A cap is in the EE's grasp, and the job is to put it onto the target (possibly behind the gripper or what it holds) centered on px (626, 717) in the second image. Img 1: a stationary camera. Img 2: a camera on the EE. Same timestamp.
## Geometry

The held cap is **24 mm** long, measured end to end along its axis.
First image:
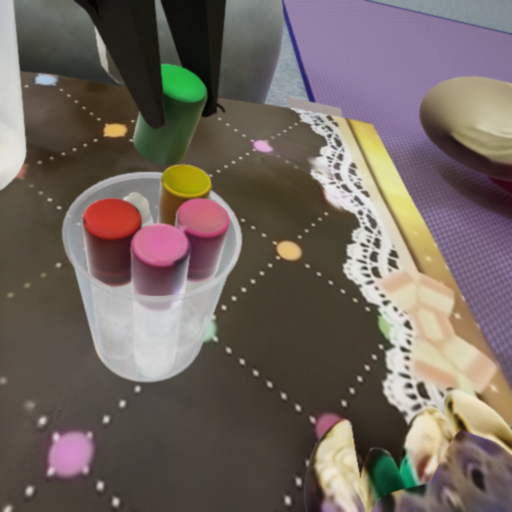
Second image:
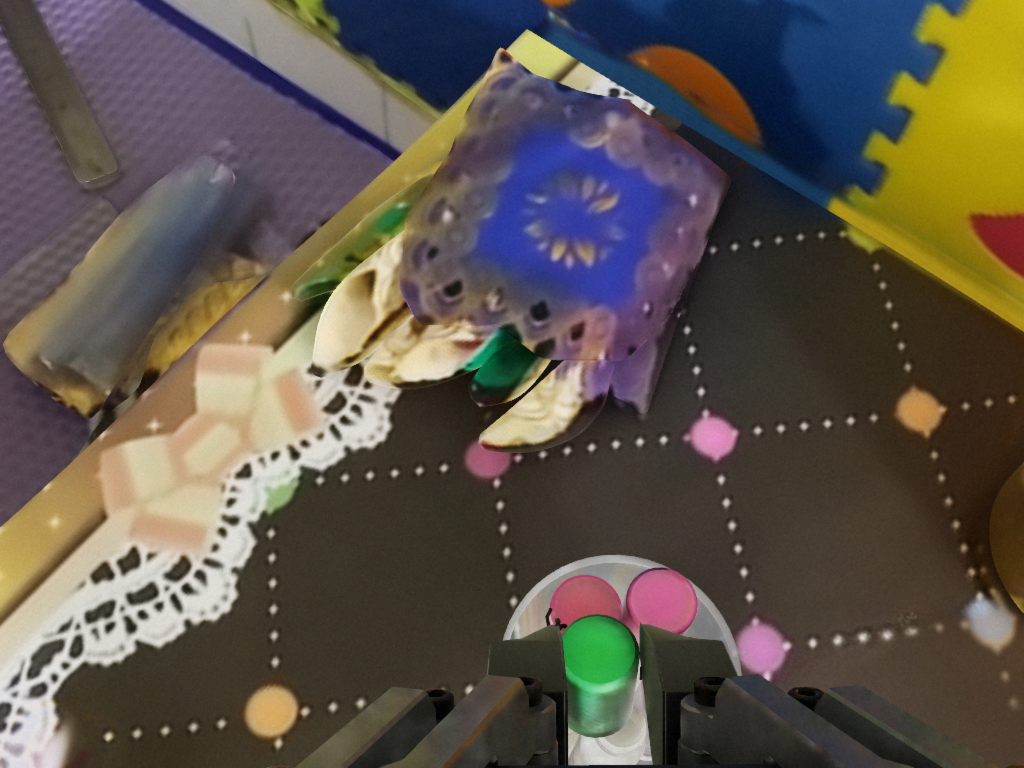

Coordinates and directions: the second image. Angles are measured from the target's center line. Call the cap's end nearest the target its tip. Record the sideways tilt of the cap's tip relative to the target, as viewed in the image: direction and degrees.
Right, 3°
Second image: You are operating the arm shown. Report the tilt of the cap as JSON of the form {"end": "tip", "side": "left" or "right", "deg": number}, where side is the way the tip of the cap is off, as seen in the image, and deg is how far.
{"end": "tip", "side": "right", "deg": 3}
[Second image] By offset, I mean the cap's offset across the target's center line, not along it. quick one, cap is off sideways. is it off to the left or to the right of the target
to the left
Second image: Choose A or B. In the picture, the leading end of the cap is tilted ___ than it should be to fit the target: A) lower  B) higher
A
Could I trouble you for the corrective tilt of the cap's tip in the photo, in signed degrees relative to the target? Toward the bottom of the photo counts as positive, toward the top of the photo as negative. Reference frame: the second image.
-12°
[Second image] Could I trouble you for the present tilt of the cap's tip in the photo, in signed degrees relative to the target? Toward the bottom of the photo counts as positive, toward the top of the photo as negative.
+12°
